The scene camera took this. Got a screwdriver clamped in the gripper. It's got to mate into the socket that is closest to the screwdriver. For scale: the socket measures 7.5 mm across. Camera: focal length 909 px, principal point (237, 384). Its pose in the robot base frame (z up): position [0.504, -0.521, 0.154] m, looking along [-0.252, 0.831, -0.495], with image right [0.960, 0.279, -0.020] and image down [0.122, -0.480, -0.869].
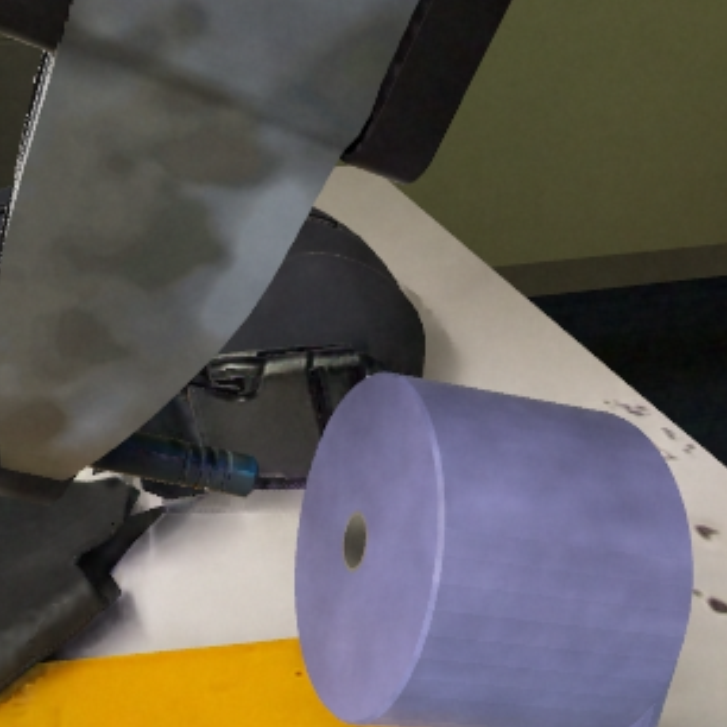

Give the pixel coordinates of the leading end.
(251, 477)
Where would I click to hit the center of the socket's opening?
(354, 541)
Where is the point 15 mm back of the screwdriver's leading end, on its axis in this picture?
(150, 456)
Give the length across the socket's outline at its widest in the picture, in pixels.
53 px
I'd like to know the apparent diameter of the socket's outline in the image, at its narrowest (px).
21 px
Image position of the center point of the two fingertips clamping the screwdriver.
(74, 460)
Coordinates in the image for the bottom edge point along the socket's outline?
(351, 567)
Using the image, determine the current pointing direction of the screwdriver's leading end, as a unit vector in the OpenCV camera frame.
[0.93, 0.22, 0.30]
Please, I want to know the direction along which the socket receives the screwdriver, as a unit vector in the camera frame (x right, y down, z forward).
[0.95, 0.16, 0.26]
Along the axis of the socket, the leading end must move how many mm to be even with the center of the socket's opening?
15 mm
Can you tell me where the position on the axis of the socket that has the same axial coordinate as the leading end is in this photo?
(252, 528)
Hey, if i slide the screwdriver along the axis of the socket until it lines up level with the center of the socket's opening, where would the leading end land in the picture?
(350, 491)
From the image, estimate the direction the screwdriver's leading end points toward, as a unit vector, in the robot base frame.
[0.84, 0.40, -0.36]
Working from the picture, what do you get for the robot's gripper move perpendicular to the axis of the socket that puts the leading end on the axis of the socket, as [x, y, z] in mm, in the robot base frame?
[1.9, -6.8, -3.6]
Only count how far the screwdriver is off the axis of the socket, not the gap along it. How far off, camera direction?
4 mm too far from the camera.
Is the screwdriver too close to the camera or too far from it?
Too far
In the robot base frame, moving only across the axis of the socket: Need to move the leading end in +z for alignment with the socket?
No
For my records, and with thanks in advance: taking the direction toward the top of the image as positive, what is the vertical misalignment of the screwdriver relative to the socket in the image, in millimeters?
+7 mm
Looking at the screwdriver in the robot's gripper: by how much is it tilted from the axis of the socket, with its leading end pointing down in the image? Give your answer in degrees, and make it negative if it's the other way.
3
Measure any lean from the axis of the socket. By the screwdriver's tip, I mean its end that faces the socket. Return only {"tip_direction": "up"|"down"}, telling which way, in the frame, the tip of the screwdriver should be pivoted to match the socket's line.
{"tip_direction": "up"}
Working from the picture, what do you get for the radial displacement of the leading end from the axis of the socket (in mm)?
8 mm
